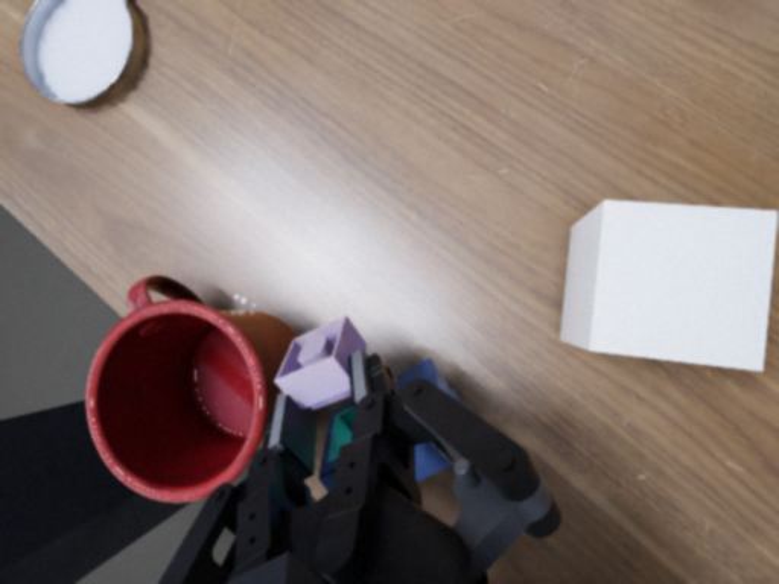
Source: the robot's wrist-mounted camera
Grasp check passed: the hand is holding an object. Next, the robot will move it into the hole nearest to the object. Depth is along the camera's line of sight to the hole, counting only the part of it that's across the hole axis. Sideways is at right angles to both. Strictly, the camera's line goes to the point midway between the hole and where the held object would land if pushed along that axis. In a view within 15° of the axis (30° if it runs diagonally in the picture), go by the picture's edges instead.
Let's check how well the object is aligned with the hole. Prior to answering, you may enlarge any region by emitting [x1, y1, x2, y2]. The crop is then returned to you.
[250, 300, 430, 480]
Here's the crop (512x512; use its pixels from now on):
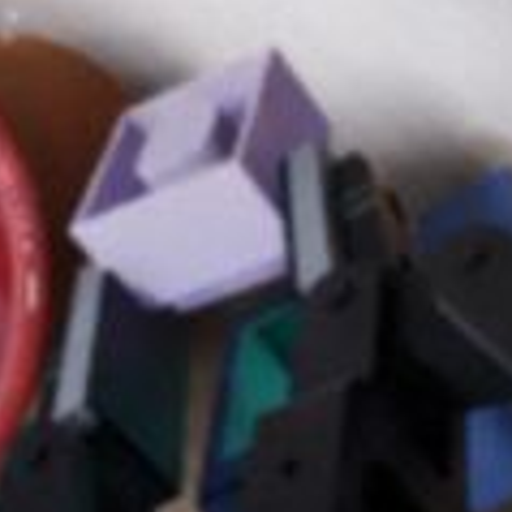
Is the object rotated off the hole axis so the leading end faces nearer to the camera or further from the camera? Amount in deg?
Further, 7°
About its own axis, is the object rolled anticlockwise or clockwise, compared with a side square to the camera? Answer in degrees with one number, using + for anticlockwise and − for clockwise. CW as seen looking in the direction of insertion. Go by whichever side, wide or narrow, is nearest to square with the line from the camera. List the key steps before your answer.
Across its leading end, its midline runs from (191, 261) to (322, 209)
Square to the camera, that would run from (192, 287) to (317, 186)
So it's rolled about 33° clockwise
Answer: -33
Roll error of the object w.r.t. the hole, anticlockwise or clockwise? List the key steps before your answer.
Across its leading end, its midline runs from (191, 261) to (322, 209)
Matched to the hole, that would run from (189, 272) to (323, 199)
So it's rolled about 12° clockwise
Answer: Clockwise
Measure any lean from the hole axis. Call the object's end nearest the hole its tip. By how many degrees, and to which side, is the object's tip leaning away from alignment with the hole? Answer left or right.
2 degrees, right
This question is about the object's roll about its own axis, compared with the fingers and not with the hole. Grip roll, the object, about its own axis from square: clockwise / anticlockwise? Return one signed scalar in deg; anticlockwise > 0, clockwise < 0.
-13
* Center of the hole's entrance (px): (325, 339)
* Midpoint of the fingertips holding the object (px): (233, 263)
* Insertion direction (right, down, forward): [0.51, 0.82, 0.27]
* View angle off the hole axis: 63°
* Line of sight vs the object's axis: 61°
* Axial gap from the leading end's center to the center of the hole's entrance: 23.3 mm
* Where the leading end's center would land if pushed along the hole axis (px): (327, 338)
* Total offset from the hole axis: 0.3 mm
